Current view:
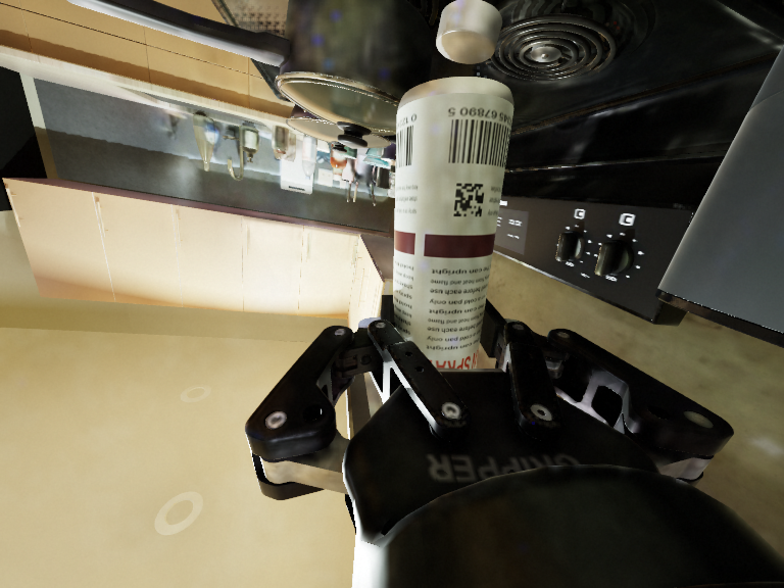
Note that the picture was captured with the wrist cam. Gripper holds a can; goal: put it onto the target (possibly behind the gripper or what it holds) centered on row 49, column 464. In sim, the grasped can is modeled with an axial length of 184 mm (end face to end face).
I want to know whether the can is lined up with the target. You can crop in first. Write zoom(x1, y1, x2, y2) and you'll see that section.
zoom(340, 0, 680, 340)
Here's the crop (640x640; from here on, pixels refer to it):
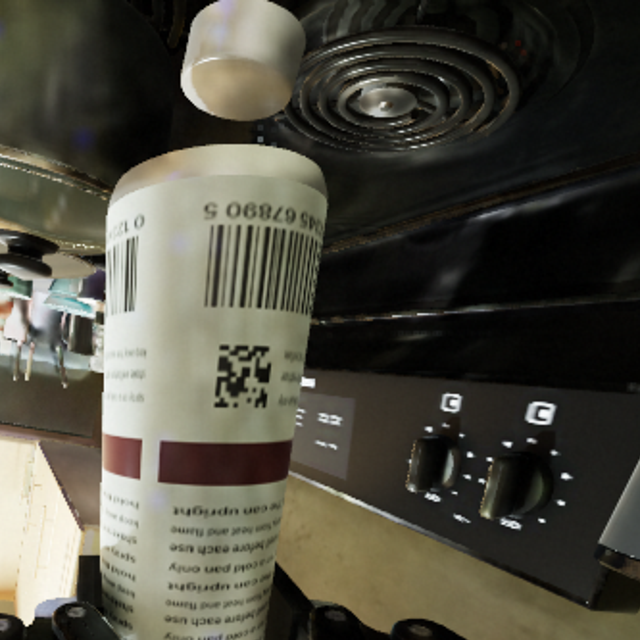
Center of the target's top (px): [234, 93]

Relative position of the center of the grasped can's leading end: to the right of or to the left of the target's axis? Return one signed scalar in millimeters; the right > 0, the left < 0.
0.6
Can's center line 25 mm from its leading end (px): [205, 302]
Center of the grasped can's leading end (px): [214, 189]

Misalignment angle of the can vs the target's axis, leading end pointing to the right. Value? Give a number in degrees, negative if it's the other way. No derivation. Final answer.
-10

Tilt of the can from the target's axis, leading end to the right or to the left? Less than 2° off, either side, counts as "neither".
Left
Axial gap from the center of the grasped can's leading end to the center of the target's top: 19.0 mm
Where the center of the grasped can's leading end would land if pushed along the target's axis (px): [236, 93]

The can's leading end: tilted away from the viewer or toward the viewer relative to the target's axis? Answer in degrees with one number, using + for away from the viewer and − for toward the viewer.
1
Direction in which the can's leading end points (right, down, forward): [0.02, -0.94, -0.33]
